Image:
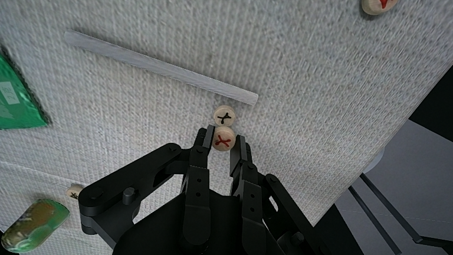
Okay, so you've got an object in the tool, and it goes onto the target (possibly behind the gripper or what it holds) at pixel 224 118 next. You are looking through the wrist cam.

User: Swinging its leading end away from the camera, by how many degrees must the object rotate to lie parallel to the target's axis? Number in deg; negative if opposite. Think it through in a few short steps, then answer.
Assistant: If it were straight, the object would be seen about 33° from end-on
It's seen about 28° from end-on
Its rear end leans 33 - 28 = 5° towards the camera, so its leading end points away from the camera
Answer: -5

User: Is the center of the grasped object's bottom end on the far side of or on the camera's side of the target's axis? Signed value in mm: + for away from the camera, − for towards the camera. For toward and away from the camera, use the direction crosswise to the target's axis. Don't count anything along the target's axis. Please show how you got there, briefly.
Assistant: Leading end at [223, 136], target at [224, 118]
Gap along the axis ≈ 23.2 mm
Pushed straight on, it lands at [224, 124]
Its miss has a component of 6.7 px away from the camera
Scale that way ≈ 0.79 px/mm
Offset = 6.7 / 0.79 = 8.5 mm
Answer: +8.5

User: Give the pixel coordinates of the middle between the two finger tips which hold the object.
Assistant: [222, 141]

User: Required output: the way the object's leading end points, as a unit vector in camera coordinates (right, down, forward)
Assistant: [0.00, -0.43, 0.90]

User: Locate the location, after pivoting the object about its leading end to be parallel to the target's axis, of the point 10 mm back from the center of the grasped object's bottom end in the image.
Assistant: [222, 141]
